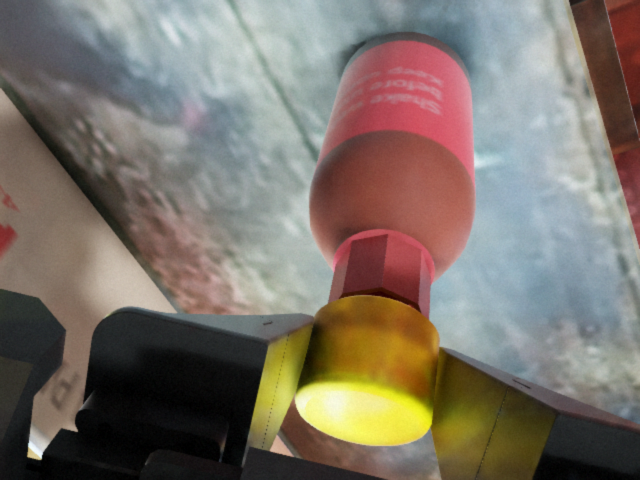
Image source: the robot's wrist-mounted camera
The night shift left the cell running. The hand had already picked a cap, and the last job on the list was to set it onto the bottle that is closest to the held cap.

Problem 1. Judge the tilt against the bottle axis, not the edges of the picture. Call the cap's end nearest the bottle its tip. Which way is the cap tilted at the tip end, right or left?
Right
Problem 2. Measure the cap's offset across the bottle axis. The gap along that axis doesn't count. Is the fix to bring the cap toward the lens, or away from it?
Away from the lens, 4.2 mm.
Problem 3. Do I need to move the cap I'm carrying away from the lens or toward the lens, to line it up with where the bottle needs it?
I need to move it away from the lens.
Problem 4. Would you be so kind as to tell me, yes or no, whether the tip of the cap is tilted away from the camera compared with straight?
No
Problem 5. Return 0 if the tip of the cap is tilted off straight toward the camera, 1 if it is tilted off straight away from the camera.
0
